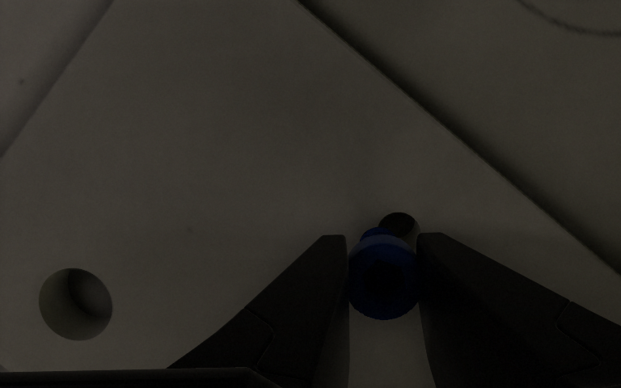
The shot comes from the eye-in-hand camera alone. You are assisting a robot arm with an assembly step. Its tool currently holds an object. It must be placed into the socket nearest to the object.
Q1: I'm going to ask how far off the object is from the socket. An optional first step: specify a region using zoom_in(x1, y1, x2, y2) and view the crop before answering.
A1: zoom_in(280, 170, 440, 330)
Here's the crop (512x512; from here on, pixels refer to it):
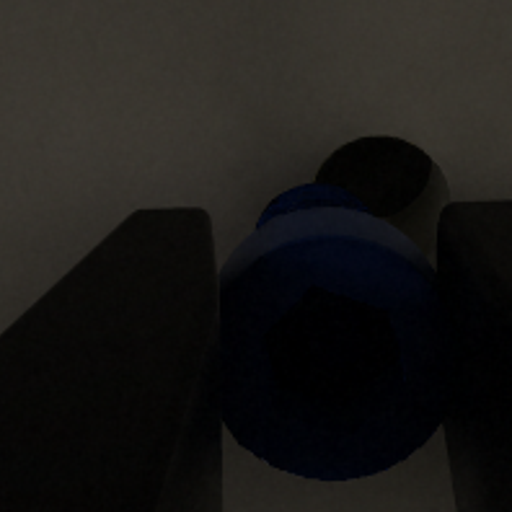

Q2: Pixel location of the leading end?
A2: x=316, y=243

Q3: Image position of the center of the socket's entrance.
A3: x=379, y=204

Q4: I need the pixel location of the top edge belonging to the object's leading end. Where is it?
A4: x=317, y=180

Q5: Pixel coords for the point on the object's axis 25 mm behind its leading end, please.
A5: x=329, y=344

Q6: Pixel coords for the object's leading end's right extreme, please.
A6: x=381, y=245

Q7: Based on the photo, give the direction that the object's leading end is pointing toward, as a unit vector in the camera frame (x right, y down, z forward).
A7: [0.08, -0.13, 0.99]

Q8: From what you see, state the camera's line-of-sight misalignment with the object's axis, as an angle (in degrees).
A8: 12°

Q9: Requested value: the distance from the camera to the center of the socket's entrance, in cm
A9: 13.2 cm

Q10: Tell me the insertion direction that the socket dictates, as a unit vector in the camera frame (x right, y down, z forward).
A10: [0.09, -0.17, 0.98]

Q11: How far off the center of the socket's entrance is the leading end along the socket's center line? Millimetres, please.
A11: Can't tell exactly from nearly end-on: about 0 to 5 mm. A side view would settle it.

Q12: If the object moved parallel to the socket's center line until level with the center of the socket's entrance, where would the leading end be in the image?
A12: x=315, y=235

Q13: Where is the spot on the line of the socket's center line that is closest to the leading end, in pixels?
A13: x=381, y=212

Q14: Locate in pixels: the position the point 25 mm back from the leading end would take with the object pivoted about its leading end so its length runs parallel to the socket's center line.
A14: x=326, y=365

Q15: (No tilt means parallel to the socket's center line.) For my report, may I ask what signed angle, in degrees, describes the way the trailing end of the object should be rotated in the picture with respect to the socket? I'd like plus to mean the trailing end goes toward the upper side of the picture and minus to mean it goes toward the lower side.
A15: -3°

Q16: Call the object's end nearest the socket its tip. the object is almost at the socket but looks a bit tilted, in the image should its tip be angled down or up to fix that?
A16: its tip should be angled up.

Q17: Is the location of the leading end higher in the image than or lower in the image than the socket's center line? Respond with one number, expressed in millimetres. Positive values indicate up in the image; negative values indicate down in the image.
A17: -2

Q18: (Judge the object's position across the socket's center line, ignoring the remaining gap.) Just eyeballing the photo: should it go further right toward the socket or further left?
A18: It should go further right.

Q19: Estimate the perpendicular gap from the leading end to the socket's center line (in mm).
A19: 5 mm
